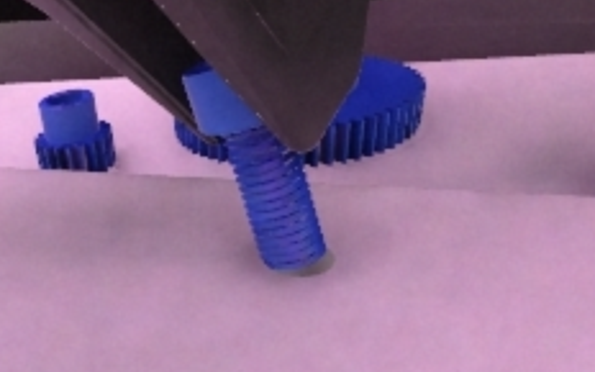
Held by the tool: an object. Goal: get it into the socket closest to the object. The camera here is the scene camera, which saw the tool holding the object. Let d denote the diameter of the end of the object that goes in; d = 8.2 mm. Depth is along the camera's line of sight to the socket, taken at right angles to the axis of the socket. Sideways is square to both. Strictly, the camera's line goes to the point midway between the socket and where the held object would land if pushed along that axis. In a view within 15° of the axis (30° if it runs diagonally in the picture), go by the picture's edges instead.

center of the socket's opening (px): (297, 255)
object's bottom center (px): (293, 254)
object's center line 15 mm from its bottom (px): (261, 153)
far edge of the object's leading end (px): (294, 239)
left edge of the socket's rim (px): (263, 253)
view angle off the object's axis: 62°
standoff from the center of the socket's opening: 2.9 mm
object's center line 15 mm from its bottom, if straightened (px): (296, 152)
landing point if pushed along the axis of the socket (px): (292, 271)

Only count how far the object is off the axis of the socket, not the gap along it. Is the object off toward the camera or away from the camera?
toward the camera

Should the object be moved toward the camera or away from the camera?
away from the camera

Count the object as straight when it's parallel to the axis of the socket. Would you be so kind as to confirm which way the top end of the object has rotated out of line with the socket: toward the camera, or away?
Away

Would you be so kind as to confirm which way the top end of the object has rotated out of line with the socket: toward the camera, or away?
Away

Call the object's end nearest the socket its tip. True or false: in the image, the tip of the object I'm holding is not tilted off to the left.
True
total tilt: 16°
